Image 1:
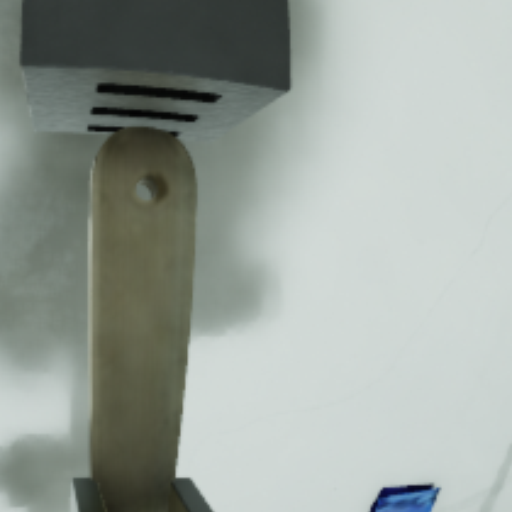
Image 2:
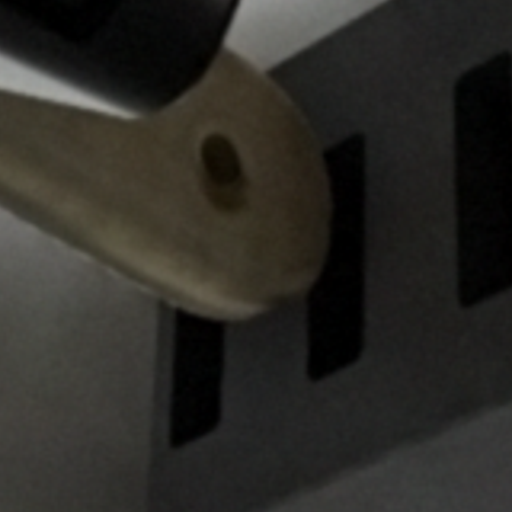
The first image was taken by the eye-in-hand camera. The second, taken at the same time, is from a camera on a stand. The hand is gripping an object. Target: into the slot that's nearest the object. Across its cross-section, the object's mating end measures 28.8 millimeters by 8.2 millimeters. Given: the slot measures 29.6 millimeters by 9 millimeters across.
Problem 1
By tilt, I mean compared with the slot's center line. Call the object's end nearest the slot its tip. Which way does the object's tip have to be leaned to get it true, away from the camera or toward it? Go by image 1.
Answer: Toward
